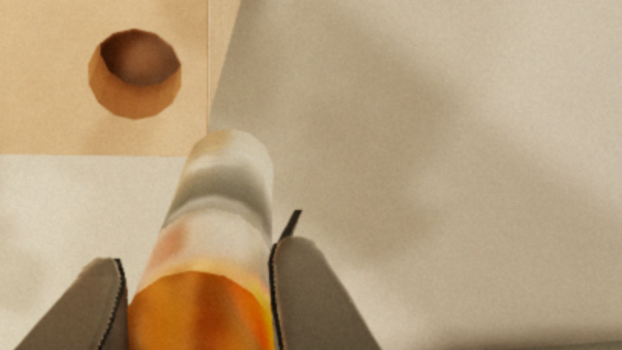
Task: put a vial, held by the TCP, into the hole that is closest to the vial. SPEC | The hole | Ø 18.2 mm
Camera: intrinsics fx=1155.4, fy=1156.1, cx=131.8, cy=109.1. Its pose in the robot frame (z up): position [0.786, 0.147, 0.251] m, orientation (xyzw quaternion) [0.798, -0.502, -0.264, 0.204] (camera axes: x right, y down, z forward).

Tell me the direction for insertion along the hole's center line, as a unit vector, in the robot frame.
[-0.35, 0.00, -0.94]
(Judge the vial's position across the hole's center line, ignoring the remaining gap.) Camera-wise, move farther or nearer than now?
Nearer
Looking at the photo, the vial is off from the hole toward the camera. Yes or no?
No
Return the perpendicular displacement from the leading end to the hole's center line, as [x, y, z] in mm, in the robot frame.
[-1.1, 19.2, 0.4]
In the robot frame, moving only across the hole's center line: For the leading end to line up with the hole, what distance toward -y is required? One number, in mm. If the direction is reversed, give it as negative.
-19
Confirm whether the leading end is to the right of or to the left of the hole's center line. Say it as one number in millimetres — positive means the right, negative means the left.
19
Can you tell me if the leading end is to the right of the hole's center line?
yes
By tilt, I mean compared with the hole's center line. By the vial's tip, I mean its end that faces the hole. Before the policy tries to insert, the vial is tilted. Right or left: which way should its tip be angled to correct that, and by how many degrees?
Left, 4 degrees
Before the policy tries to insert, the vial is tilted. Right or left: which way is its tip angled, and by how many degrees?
Right, 4 degrees
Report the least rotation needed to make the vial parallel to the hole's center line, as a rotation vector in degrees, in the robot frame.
[6, -6, -2]
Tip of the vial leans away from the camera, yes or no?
Yes
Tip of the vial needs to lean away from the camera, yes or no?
No
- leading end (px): (229, 170)
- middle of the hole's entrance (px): (134, 74)
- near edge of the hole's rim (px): (139, 28)
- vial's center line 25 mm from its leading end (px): (222, 208)
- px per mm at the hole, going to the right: 5.2
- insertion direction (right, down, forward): [0.08, -0.31, 0.95]
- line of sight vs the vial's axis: 13°
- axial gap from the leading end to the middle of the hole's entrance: 32 mm
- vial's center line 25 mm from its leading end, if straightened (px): (230, 232)
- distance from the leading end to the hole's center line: 19 mm
